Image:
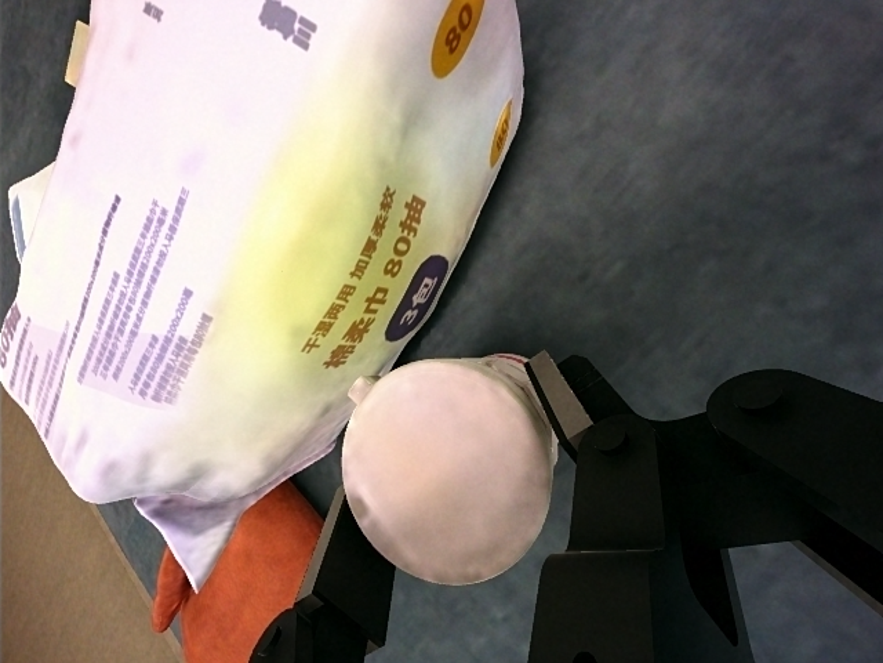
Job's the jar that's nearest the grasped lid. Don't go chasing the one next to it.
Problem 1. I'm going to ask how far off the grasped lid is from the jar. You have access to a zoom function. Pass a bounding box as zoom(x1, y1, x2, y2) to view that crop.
zoom(270, 280, 600, 610)
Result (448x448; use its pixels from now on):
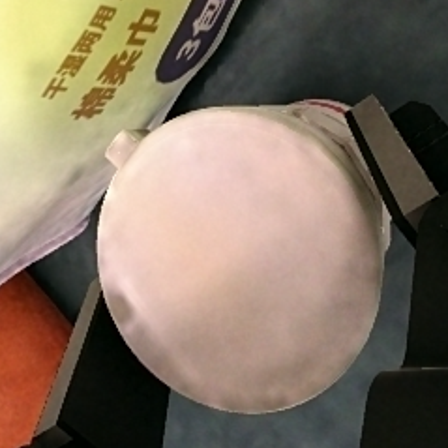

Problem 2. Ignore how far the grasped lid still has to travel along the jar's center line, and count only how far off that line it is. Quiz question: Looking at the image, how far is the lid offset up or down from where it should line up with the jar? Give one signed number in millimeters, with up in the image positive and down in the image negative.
+1.7 mm

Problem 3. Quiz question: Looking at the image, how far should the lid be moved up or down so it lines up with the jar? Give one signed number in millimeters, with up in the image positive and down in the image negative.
-1.7 mm

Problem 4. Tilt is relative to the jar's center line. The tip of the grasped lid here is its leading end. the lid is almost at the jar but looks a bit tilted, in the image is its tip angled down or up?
its tip is angled down.

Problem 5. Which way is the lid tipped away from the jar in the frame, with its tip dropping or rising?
dropping

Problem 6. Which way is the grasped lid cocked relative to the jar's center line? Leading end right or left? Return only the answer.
left

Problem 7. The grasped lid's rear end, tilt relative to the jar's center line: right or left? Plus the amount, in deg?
right, 6.2°
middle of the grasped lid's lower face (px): (247, 238)
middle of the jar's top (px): (272, 217)
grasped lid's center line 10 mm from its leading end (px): (231, 252)
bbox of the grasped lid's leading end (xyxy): [129, 106, 384, 375]
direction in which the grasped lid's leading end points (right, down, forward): [0.31, 0.06, 0.95]
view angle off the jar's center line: 27.0°
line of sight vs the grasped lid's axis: 21.8°
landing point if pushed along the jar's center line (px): (277, 210)
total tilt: 8.8°
